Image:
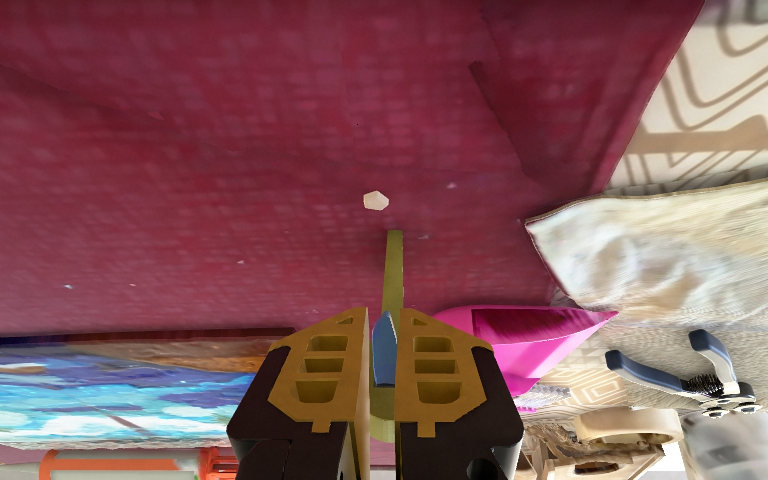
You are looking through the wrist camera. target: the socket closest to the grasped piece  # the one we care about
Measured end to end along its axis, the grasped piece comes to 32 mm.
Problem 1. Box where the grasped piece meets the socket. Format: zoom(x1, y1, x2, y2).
zoom(300, 310, 470, 480)
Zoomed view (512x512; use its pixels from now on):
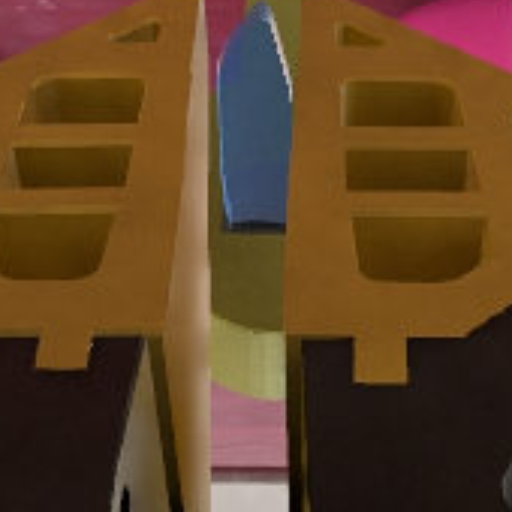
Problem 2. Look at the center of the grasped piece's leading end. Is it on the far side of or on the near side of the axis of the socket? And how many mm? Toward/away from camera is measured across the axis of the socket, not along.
7.2 mm to the near side
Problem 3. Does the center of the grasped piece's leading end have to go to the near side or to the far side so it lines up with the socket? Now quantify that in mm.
7.2 mm to the far side
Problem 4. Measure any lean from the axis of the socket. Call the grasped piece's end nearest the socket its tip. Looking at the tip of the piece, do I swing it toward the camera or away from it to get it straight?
Away
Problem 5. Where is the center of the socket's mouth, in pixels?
(277, 198)
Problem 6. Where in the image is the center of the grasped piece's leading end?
(260, 214)
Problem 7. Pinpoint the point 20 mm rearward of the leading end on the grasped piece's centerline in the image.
(256, 90)
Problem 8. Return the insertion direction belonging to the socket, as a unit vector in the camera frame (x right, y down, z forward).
[0.00, 0.52, 0.85]
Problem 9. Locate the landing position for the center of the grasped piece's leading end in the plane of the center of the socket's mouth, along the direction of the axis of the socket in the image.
(260, 253)
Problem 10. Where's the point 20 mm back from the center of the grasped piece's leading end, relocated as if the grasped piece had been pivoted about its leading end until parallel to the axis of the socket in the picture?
(261, 160)
